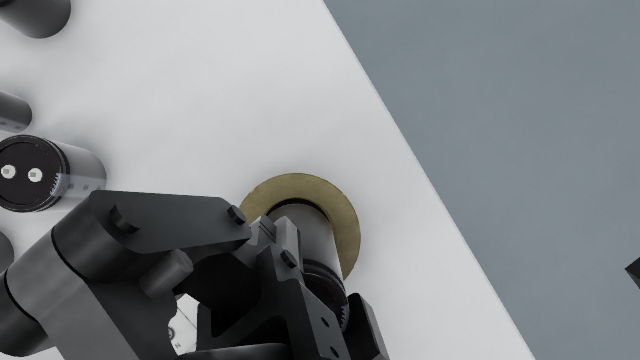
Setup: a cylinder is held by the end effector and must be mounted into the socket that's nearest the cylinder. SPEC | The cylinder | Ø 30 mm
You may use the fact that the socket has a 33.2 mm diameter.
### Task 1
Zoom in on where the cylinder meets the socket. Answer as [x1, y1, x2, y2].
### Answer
[210, 110, 390, 290]
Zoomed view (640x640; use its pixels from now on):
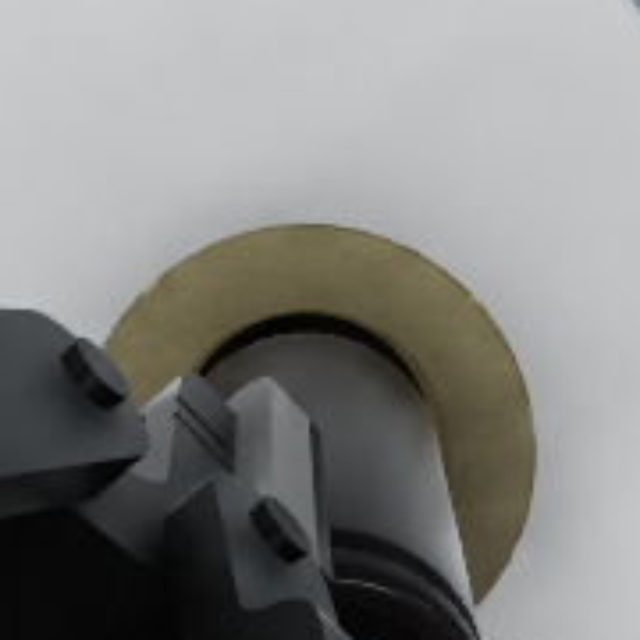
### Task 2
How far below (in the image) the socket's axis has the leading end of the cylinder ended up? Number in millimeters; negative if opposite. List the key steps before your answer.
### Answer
Leading end at (305, 455), socket at (306, 453)
Gap along the axis ≈ 4.3 mm
Pushed straight in, it lands at (304, 453)
Its miss has a component of 0.5 px toward the top of the picture
Scale that way ≈ 8.68 px/mm
Offset = 0.5 / 8.68 = 0.1 mm
Answer: -0.1
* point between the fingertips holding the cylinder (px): (338, 632)
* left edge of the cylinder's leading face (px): (172, 456)
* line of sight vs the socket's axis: 3°
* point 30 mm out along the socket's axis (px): (308, 471)
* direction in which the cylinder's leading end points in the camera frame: [-0.06, -0.26, 0.96]
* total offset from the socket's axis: 0.2 mm
